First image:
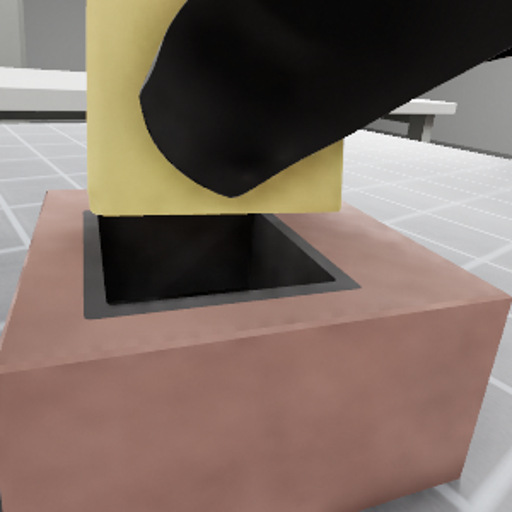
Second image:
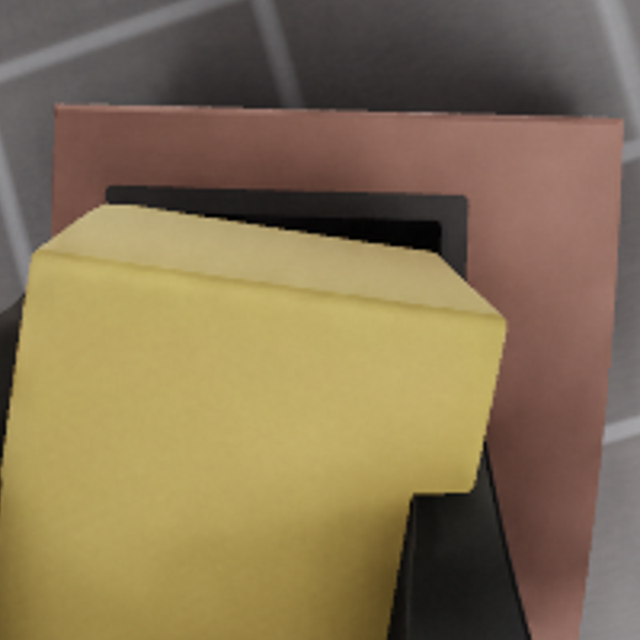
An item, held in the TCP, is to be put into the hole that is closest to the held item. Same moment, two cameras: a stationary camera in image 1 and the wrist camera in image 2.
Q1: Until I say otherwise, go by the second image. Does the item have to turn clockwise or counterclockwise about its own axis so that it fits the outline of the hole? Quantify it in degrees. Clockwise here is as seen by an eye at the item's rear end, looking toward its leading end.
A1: counterclockwise, 8°
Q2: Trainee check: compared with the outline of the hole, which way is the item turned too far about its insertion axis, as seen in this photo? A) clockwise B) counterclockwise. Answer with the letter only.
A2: A
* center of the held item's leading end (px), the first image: [205, 200]
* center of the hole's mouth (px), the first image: [202, 243]
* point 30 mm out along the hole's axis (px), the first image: [212, 74]
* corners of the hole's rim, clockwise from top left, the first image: [97, 214], [256, 208], [337, 281], [103, 306]
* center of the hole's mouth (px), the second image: [274, 372]
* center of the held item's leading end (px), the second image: [242, 389]
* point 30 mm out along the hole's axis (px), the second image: [203, 455]
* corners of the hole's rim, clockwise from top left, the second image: [126, 206], [443, 221], [424, 533], [123, 502]
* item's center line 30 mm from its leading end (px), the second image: [231, 491]
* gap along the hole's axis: 8.9 mm
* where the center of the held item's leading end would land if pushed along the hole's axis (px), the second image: [260, 369]
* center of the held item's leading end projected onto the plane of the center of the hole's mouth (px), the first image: [202, 247]
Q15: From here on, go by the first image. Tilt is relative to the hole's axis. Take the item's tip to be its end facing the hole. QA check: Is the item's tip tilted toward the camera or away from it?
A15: The tip is tilted 11° toward the camera.
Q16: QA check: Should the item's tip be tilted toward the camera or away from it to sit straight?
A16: The tip should be tilted 11° away from the camera.
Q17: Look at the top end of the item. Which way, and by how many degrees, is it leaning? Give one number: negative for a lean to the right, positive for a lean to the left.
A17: +3°
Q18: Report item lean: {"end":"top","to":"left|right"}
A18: {"end":"top","to":"left"}
